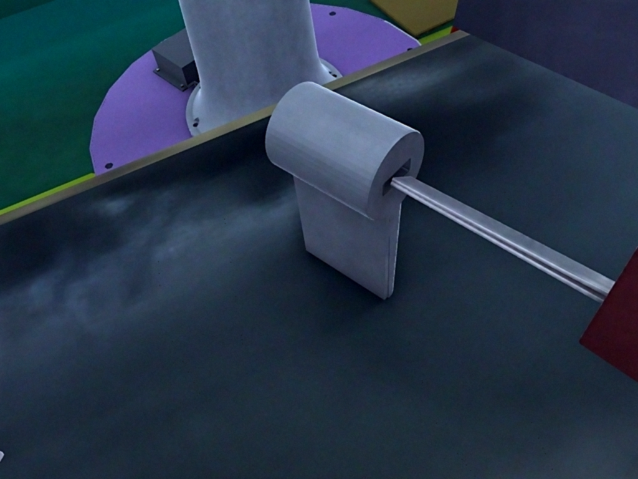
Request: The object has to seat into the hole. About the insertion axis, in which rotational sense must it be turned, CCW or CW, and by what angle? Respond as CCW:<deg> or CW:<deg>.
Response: CCW:33.7
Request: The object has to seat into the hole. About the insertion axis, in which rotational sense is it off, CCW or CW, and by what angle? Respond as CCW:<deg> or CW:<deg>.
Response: CW:33.7
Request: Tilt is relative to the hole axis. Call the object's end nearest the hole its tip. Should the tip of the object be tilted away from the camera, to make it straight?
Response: No
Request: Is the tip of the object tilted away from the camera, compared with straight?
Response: Yes
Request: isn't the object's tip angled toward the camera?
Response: no
